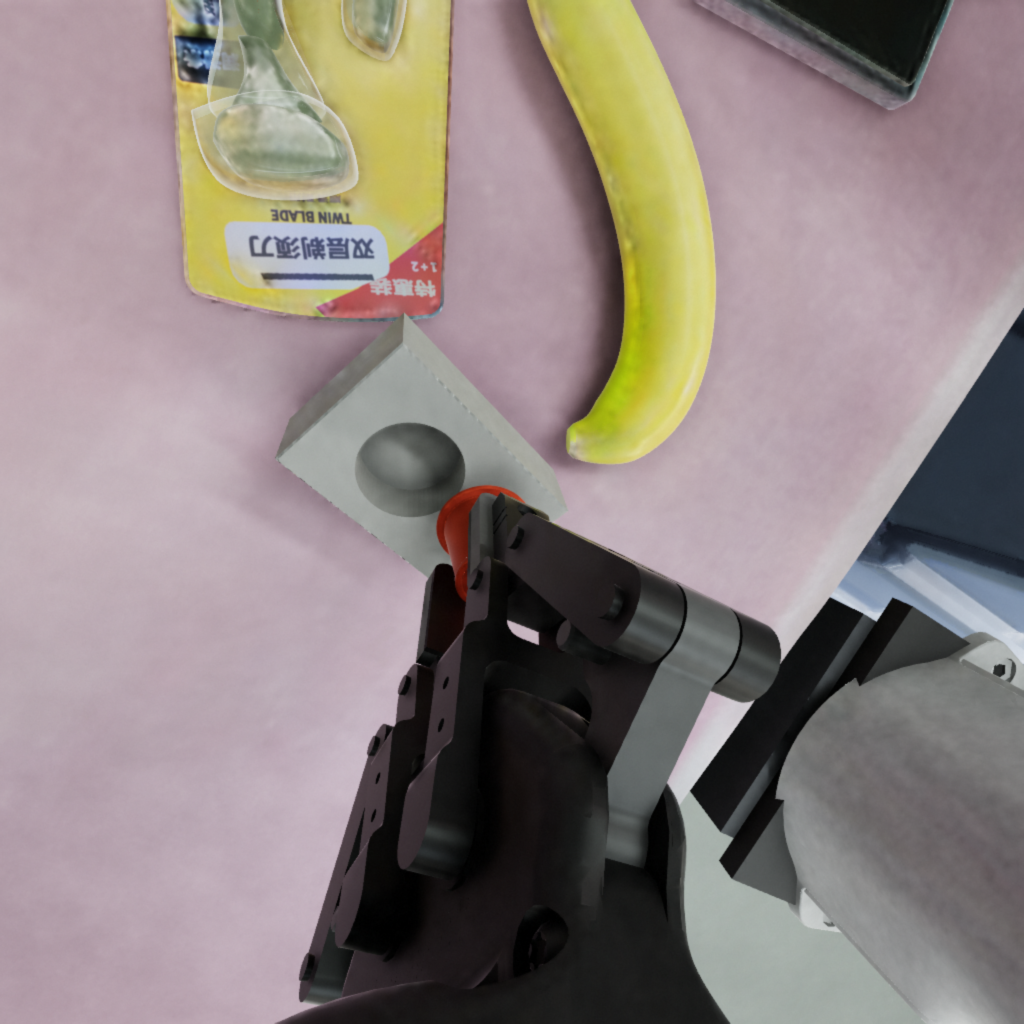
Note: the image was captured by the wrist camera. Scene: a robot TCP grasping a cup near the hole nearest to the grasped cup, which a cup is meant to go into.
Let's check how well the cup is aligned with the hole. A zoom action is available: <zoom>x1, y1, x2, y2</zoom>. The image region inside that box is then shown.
<zoom>310, 310, 660, 660</zoom>
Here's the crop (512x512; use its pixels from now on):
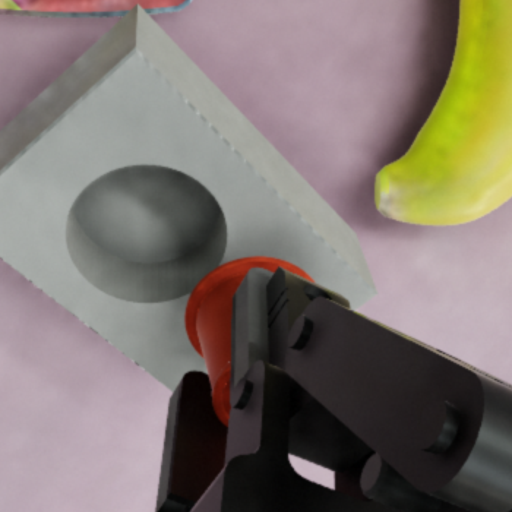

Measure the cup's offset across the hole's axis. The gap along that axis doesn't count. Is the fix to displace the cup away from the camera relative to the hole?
No

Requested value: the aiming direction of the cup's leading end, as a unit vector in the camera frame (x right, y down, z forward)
[-0.12, -0.55, 0.82]

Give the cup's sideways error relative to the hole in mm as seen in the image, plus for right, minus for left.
+22.0 mm

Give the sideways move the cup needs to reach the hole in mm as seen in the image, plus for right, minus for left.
-22.0 mm

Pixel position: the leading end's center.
(255, 314)

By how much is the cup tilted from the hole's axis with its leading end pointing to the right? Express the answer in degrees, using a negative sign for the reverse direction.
+1

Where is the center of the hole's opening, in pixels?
(147, 237)

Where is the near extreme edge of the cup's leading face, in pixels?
(252, 254)

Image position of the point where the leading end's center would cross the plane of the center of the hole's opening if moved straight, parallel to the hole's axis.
(252, 295)

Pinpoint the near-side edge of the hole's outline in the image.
(138, 164)
